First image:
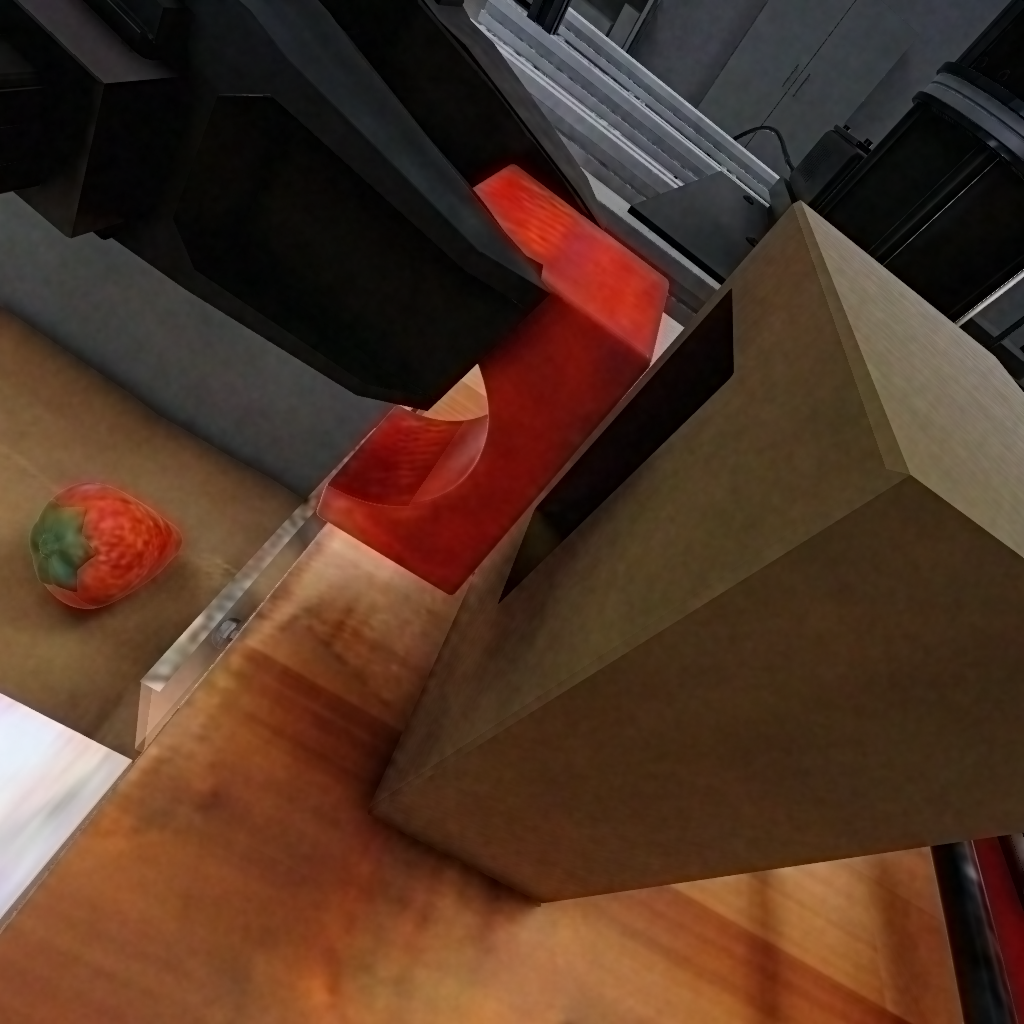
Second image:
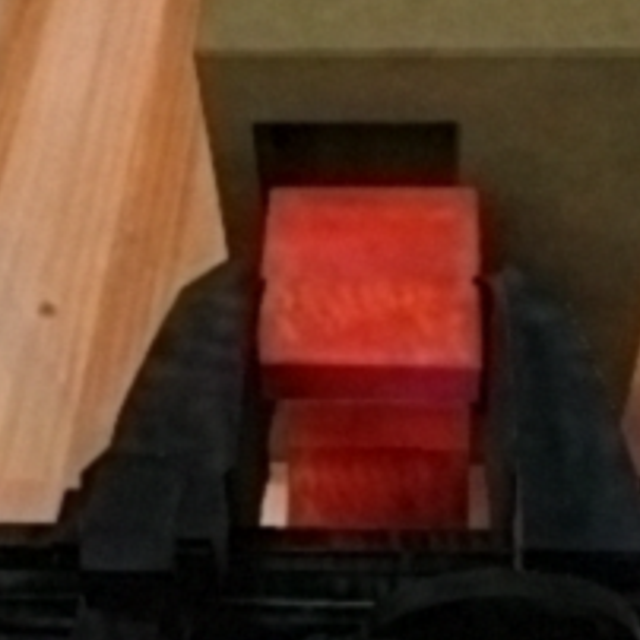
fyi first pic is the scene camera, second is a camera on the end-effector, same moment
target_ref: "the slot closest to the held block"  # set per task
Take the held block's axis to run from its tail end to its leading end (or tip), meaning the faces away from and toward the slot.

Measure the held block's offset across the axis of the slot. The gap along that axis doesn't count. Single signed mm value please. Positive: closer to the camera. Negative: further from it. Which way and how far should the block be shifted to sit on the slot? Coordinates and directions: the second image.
3

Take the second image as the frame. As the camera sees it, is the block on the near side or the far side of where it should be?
the far side

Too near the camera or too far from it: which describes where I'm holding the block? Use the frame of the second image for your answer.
Too far from it.

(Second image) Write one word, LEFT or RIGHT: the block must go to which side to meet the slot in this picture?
LEFT

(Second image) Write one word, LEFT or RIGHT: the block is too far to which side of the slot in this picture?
RIGHT

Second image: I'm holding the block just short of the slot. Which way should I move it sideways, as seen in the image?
Left.
